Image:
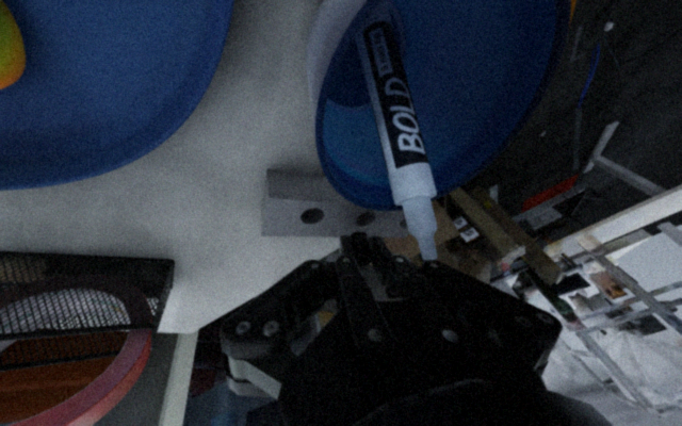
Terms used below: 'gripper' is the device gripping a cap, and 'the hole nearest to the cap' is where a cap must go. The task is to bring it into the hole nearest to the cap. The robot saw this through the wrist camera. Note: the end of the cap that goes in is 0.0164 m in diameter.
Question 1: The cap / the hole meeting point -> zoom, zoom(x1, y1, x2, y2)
zoom(270, 170, 380, 280)
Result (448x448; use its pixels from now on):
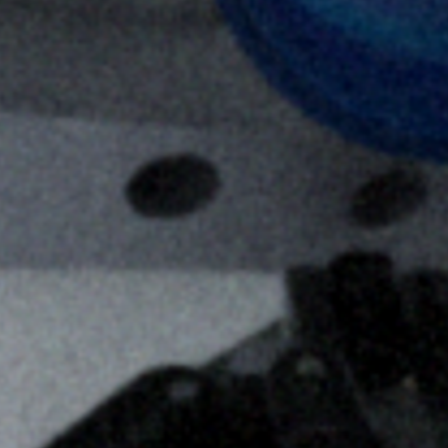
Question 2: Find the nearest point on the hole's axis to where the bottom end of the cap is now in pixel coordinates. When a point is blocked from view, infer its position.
[407, 241]
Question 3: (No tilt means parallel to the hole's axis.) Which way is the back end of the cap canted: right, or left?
It's canted left.
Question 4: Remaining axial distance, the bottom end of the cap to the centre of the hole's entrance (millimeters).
11.2 mm
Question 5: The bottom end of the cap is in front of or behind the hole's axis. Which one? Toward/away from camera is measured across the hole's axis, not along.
Behind
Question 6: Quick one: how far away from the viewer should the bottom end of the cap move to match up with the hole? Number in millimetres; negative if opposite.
-2.4
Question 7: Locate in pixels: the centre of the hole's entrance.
[389, 200]
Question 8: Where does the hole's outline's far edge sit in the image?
[397, 222]
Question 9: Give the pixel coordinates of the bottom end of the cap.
[359, 267]
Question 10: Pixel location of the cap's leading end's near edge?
[350, 250]
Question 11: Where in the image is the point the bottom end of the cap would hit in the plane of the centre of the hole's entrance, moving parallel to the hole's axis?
[343, 226]
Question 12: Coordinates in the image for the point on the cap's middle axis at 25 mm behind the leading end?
[371, 384]
